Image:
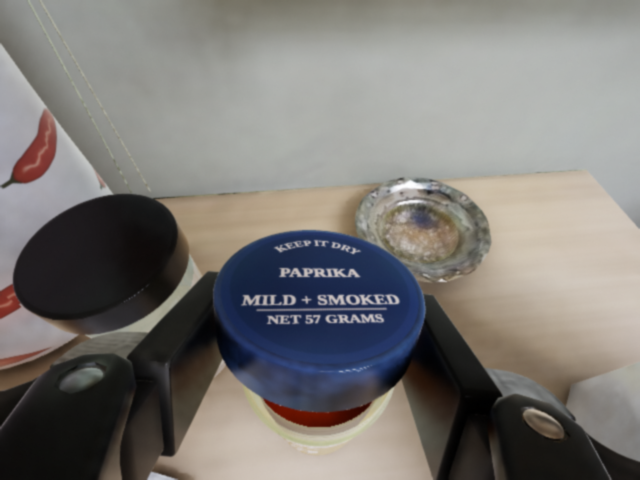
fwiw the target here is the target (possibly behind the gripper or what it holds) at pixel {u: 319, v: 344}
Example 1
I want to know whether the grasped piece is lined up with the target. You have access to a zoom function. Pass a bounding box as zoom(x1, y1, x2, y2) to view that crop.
zoom(160, 110, 530, 480)
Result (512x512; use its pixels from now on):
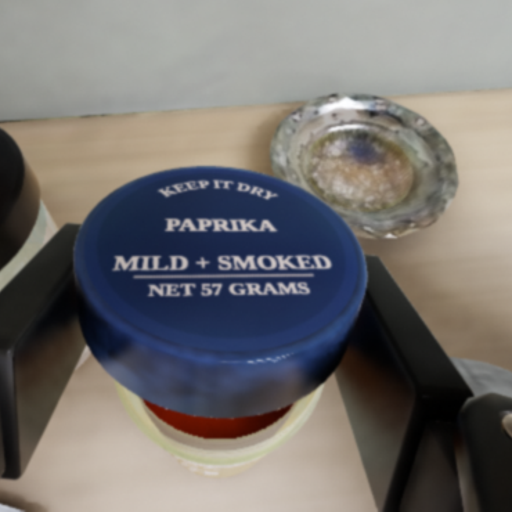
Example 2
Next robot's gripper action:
Tilt the grasped piece's upper end 4° to the left and 22° nearer to the camera, pivoting on its lower end. Move the grasped piece 0.7 mm to the right and 3.3 mm nearer to the camera. Then guide it straight on.
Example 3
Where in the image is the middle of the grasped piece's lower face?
(217, 287)
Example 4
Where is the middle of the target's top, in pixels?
(220, 324)
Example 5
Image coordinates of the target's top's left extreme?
(109, 322)
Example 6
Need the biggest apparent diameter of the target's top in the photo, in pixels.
227
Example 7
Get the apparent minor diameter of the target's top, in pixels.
220
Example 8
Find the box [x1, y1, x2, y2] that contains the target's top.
[108, 228, 329, 452]
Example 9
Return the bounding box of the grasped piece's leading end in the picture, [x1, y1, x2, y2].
[77, 209, 351, 419]
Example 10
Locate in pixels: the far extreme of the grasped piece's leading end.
(215, 209)
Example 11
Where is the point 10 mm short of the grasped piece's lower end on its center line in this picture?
(221, 247)
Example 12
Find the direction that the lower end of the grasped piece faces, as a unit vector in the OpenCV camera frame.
[-0.08, 0.85, 0.53]
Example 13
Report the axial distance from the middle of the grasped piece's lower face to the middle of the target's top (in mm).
11.6
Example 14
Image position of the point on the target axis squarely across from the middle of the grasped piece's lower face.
(220, 304)
